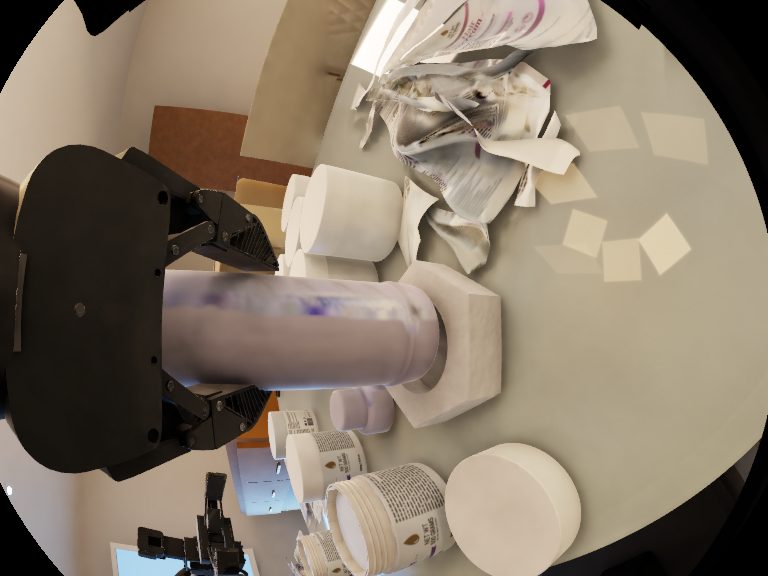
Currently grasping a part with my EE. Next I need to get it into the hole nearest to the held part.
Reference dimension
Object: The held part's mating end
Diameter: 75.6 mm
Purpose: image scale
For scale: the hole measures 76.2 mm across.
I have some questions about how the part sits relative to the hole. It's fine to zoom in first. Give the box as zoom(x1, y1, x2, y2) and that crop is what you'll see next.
zoom(10, 146, 440, 576)
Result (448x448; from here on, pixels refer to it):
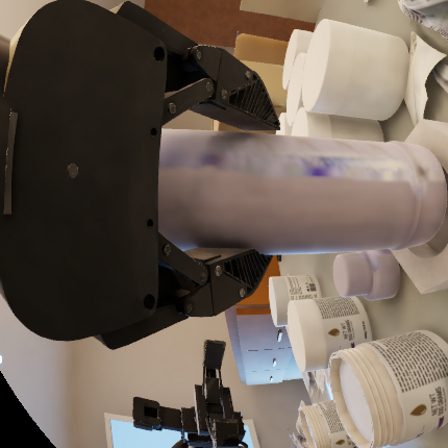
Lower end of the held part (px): (418, 195)
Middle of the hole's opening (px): (421, 207)
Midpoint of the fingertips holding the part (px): (266, 193)
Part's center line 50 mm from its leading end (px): (355, 195)
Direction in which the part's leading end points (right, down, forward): [0.87, 0.07, 0.49]

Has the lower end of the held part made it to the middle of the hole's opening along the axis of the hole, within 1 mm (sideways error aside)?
No
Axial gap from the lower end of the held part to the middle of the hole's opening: 3.3 mm
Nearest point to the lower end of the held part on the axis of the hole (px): (418, 207)
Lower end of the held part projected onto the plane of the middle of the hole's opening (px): (422, 195)

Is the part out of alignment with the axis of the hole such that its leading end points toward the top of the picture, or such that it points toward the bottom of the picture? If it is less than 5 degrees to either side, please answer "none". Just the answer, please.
none

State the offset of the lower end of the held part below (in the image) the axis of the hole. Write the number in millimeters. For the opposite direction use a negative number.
-9.3

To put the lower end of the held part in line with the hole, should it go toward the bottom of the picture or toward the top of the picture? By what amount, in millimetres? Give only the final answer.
Down, 9.3 mm
